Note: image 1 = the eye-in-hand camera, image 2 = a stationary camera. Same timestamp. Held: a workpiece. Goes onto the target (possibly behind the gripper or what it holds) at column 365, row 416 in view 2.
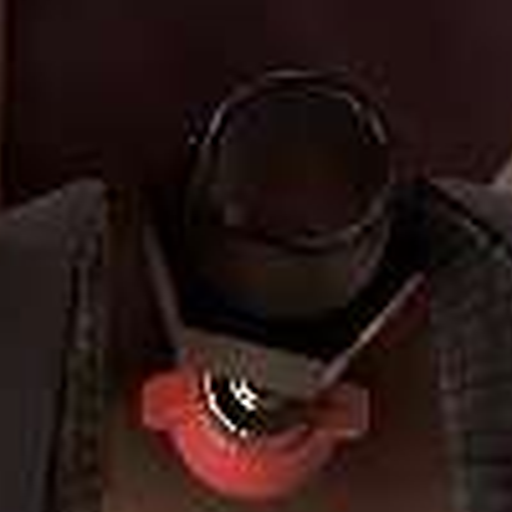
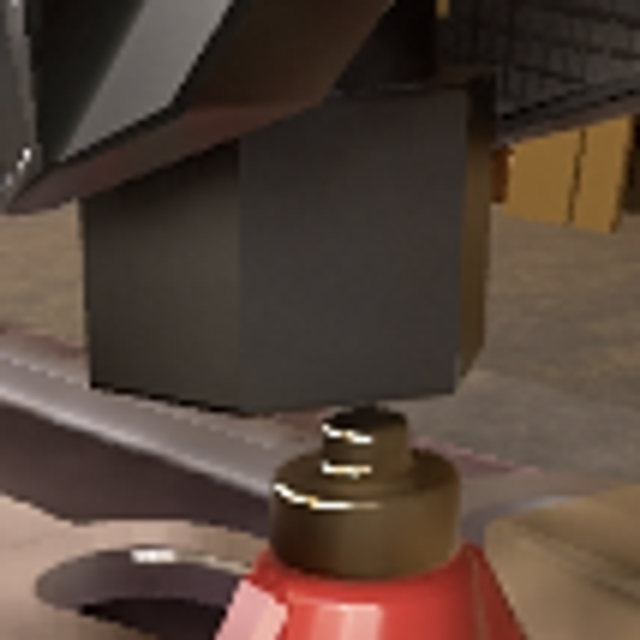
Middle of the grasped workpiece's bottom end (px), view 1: [268, 275]
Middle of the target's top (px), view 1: [263, 375]
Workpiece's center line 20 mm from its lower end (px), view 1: [288, 205]
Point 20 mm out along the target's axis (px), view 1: [278, 328]
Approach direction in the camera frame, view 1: [0.06, 0.39, 0.92]
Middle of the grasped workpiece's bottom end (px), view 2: [290, 371]
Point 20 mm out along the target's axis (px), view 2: [371, 24]
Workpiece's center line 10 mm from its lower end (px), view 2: [289, 194]
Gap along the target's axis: 0.6 mm
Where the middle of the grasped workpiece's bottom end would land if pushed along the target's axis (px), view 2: [290, 380]
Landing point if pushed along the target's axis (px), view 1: [268, 277]
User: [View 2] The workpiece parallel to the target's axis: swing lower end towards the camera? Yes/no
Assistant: No
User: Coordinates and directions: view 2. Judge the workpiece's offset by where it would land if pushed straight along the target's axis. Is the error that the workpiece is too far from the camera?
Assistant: Yes
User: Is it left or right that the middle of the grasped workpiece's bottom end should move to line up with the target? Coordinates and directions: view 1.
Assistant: Left
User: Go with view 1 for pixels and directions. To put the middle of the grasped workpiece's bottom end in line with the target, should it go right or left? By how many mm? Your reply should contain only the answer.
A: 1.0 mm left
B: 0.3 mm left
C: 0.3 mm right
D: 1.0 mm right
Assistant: A
